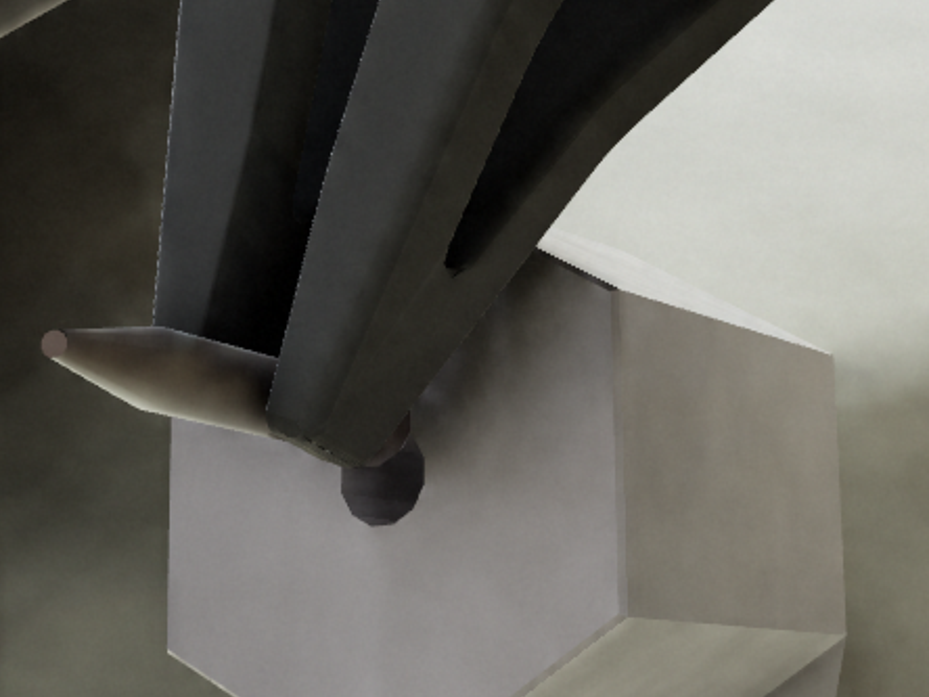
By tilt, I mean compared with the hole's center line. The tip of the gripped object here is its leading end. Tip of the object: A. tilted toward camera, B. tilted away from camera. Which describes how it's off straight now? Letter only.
B
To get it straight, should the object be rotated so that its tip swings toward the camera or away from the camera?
Toward the camera
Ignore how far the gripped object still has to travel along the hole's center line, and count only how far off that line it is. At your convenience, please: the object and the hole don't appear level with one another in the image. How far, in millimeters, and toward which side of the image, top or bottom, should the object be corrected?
Toward the bottom, 4 mm
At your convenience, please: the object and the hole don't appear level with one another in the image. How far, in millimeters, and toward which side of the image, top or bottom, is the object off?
Toward the top, 4 mm
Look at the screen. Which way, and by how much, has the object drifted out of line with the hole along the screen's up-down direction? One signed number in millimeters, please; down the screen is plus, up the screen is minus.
-4 mm
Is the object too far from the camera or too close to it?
Too close to the camera, by 1 mm.
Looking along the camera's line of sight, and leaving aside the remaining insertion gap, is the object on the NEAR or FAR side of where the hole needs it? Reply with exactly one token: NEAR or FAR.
NEAR
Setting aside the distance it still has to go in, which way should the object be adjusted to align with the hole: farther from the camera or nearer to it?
Farther
